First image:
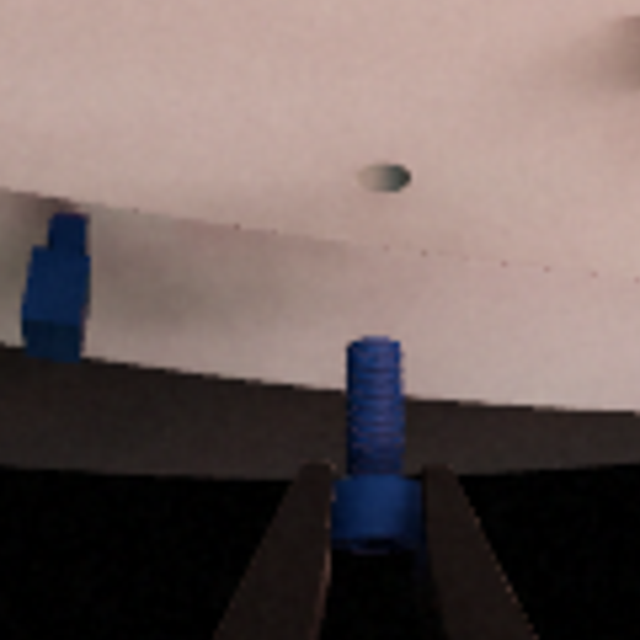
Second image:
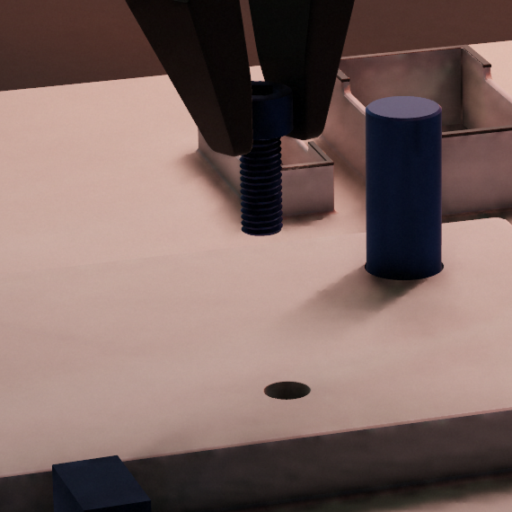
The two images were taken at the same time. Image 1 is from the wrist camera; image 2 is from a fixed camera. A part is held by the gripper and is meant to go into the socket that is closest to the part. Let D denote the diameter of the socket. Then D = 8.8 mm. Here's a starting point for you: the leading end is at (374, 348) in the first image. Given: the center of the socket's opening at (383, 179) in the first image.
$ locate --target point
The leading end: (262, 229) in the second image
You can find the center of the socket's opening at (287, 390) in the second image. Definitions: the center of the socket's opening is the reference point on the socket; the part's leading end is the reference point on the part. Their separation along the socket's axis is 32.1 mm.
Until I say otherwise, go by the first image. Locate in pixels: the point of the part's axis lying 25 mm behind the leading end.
(374, 520)
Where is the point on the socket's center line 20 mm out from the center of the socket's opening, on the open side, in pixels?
(384, 288)
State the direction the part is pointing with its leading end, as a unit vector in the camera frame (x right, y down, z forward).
[0.01, -0.80, 0.60]
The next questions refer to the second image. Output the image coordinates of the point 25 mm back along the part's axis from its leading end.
(259, 106)
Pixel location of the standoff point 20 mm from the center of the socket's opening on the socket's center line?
(285, 294)
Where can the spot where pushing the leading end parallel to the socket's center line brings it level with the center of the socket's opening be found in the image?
(264, 383)
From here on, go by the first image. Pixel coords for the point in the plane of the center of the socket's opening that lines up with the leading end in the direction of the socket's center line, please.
(373, 160)
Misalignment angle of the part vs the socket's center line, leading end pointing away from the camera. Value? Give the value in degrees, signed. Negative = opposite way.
0.2
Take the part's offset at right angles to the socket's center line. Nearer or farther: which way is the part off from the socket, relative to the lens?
Nearer
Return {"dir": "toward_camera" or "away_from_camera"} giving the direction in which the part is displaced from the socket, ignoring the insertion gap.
{"dir": "toward_camera"}
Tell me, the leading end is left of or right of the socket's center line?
left
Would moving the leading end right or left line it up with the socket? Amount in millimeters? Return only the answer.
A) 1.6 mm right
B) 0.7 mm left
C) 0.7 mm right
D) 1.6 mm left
A
